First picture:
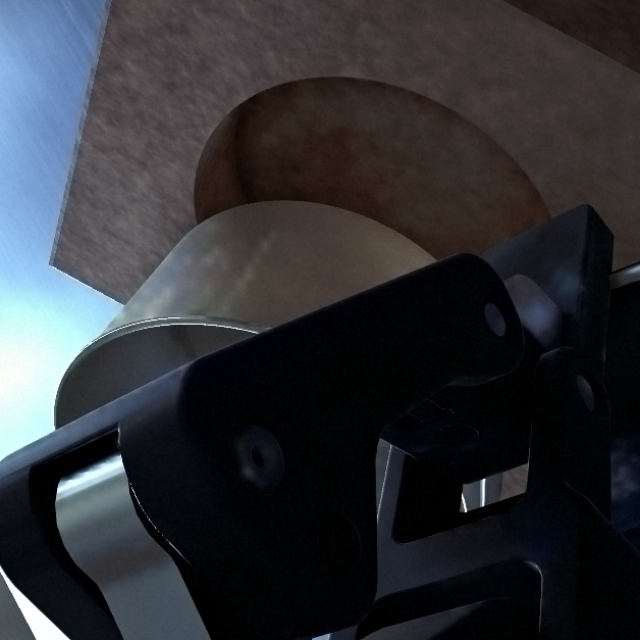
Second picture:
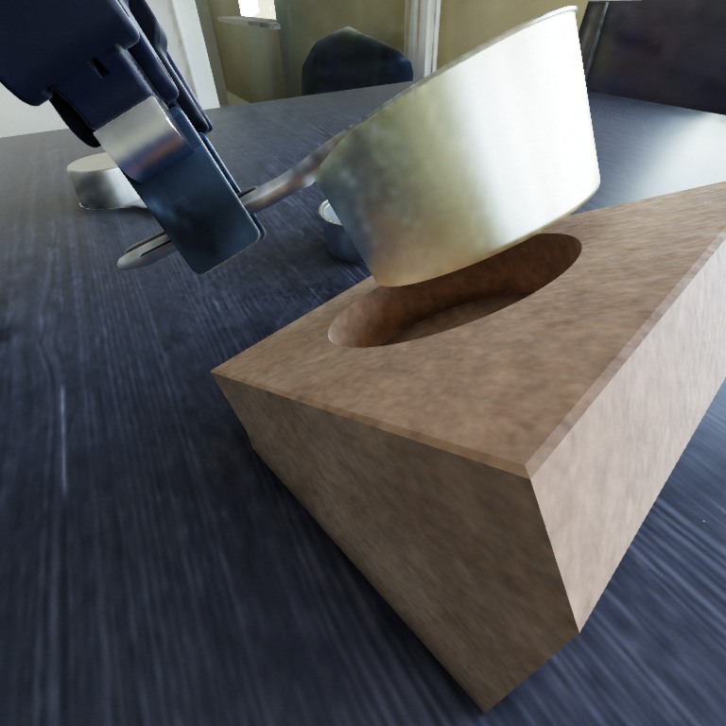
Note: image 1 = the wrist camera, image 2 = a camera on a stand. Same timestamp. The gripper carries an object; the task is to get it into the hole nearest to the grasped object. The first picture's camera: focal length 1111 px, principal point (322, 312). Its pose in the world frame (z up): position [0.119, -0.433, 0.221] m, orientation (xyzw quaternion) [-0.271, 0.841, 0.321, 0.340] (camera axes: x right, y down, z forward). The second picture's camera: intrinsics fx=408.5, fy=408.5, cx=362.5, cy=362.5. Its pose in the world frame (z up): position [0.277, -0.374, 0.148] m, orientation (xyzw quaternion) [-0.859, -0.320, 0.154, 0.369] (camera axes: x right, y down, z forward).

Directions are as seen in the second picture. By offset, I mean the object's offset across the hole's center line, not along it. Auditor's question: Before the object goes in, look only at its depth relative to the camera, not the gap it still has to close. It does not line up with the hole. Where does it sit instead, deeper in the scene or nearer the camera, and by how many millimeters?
Deeper in the scene, 18.2 mm
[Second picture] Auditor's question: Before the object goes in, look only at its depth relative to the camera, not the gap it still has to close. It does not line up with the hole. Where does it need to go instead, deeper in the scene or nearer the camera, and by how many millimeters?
Nearer the camera, 18.2 mm
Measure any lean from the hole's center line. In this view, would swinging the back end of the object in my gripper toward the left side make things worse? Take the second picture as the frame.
Yes
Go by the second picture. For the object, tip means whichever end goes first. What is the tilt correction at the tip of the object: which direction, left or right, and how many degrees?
Left, 4°
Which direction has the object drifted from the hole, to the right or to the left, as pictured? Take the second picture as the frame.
It has drifted to the right.
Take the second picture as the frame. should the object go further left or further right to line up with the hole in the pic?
further left
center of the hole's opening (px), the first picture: (369, 250)
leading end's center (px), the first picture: (322, 341)
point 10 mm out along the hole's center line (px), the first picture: (353, 278)
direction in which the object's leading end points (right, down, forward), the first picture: [0.30, -0.63, 0.72]
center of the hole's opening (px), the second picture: (442, 284)
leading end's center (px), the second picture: (477, 235)
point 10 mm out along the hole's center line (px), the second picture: (432, 256)
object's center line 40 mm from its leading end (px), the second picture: (433, 118)
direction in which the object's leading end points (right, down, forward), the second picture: [0.45, 0.83, 0.33]
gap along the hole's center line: 7.9 mm
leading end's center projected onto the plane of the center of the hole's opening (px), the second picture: (483, 256)
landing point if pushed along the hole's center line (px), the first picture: (334, 318)
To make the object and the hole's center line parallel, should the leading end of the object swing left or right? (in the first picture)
right
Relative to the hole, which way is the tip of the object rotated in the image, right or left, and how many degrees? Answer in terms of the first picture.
Left, 3 degrees
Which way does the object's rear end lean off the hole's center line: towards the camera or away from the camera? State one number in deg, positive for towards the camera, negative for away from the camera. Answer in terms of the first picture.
3
